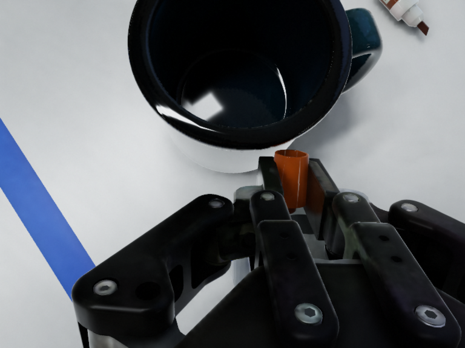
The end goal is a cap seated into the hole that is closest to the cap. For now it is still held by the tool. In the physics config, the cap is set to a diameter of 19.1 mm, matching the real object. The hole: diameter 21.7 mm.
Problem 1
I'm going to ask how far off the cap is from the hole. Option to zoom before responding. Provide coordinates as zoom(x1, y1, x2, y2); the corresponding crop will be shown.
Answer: zoom(220, 120, 350, 250)
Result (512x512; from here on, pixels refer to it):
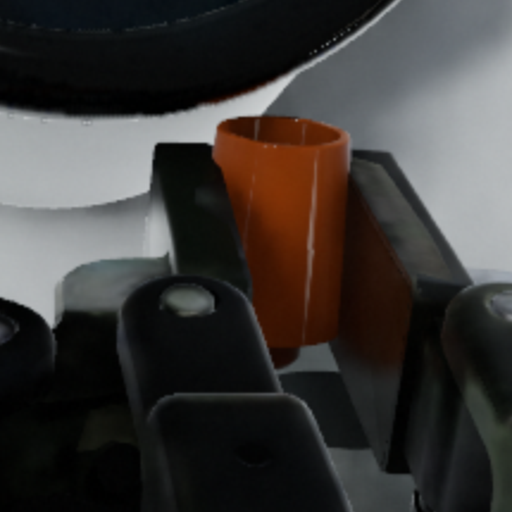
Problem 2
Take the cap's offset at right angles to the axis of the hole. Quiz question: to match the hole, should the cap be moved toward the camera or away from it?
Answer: Away from it
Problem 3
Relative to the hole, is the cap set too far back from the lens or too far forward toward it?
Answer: Too far forward toward the lens, 2.8 mm.
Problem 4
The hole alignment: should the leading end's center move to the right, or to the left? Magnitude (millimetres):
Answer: right, 9.4 mm
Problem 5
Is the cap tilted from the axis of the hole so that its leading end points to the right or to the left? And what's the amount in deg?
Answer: left, 1°
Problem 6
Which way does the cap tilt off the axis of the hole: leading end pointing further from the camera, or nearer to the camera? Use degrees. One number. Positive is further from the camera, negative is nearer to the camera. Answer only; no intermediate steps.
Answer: -1
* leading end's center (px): x=260, y=359
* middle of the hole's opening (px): x=334, y=407
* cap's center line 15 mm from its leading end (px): x=272, y=241
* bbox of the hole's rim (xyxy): [246, 370, 425, 449]
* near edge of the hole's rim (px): x=333, y=448
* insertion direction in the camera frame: [-0.02, 0.95, 0.31]
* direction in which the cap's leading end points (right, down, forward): [-0.05, 0.95, 0.30]
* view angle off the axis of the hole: 65°
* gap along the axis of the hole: 6.6 mm
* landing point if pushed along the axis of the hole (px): x=256, y=409
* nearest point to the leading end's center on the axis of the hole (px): x=339, y=358
